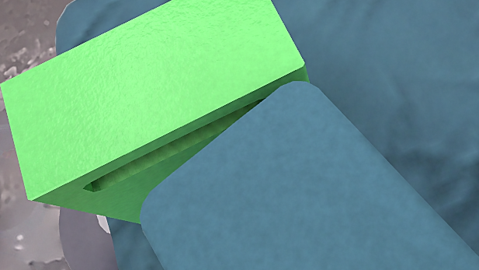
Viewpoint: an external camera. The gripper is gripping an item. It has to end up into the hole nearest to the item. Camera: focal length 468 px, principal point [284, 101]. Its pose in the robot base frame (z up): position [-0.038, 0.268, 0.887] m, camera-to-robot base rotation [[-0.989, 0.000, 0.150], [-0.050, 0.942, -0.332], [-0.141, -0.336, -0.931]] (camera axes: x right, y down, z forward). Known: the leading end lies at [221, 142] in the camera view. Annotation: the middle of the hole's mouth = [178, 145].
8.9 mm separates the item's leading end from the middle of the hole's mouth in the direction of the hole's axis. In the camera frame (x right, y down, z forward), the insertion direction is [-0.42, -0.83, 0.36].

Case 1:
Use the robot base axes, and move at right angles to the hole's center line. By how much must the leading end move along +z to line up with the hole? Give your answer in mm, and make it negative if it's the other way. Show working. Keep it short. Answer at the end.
Move right ≈ -11.2 mm, along [-0.87, -0.46, -0.19]
Move to the far side ≈ 12.8 mm, along [0.17, 0.09, -0.98]
z: -11.2 × -0.19 + 12.8 × -0.98 = -10.4 mm
=> -10.4
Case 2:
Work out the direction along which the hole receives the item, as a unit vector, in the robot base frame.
[0.47, -0.88, 0.00]
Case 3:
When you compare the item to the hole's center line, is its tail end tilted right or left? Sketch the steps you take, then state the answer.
Leading end at [221, 142]
30 mm back along its center line: [285, 230]
If it were straight, that would be at [266, 247]
The difference has a component of 23.2 px right
At about 4.15 px/mm, that's 23.2 / 4.15 = 5.6 mm
Its tail end leans asin(5.6 / 30) = 11° that way, so its leading end points left
=> Right
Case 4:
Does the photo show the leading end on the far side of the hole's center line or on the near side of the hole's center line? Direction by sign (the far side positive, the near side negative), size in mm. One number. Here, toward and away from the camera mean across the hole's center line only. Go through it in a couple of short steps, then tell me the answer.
Leading end at [221, 142], hole at [178, 145]
Gap along the axis ≈ 8.9 mm
Pushed straight in, it lands at [209, 114]
Its miss has a component of 17.4 px to the near side
Scale that way ≈ 1.35 px/mm
Offset = 17.4 / 1.35 = 12.9 mm
=> -12.9
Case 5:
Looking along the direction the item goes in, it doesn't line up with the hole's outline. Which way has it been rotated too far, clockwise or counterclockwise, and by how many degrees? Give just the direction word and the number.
counterclockwise 3
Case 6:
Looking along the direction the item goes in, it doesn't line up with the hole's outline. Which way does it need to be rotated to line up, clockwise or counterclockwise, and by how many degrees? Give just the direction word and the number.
clockwise 3
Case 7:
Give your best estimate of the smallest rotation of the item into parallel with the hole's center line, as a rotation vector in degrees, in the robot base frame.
[-7, -4, -13]
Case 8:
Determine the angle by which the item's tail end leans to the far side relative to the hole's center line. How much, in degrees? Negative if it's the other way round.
-10
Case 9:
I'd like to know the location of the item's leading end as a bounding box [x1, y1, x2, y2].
[143, 77, 295, 206]
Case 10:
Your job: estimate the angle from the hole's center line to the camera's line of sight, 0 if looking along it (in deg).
68
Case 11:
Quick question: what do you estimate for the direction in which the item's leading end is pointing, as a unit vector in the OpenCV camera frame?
[-0.58, -0.66, 0.47]
